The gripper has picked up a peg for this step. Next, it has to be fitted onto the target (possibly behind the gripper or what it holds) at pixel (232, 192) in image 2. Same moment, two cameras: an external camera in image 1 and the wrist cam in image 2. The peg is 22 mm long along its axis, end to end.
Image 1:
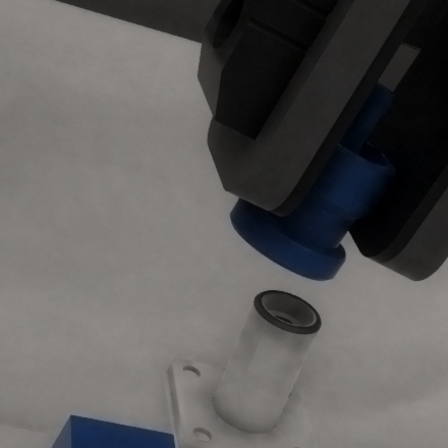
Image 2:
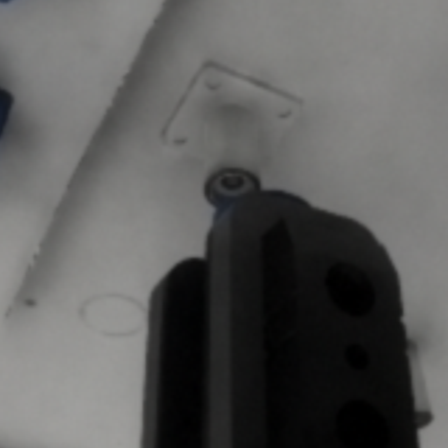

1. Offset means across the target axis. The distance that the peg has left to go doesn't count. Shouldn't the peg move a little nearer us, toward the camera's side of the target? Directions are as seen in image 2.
No

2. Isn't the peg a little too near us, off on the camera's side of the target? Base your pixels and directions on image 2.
Yes

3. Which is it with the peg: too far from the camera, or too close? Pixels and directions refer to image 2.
Too close to the camera, 1 mm.

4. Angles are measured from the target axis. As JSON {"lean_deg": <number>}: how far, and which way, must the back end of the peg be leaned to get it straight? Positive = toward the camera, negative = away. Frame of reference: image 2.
{"lean_deg": 13}

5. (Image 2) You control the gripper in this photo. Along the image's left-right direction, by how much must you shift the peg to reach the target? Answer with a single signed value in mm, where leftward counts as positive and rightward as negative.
+4 mm

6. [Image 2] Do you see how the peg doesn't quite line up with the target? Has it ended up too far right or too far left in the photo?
It's ended up too far right.

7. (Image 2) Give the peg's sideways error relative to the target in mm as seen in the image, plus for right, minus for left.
+4 mm
